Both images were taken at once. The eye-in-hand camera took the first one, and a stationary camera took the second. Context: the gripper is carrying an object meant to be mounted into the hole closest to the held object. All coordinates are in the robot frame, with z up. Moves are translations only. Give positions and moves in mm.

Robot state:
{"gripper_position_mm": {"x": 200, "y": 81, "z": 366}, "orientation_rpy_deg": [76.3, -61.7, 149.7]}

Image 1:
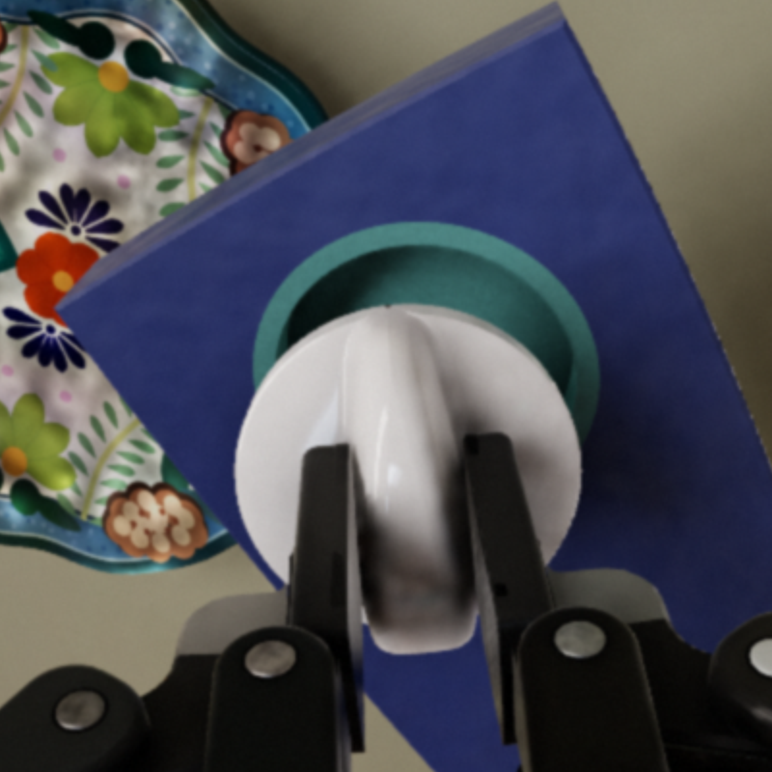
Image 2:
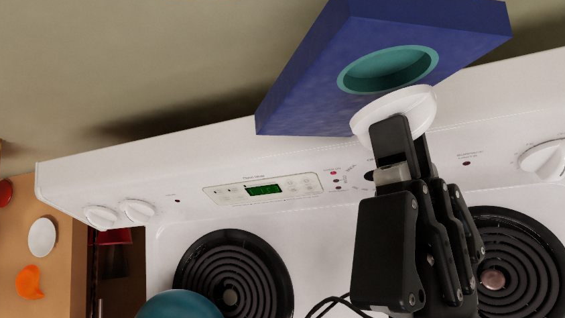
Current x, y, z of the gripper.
{"x": 200, "y": 81, "z": 366}
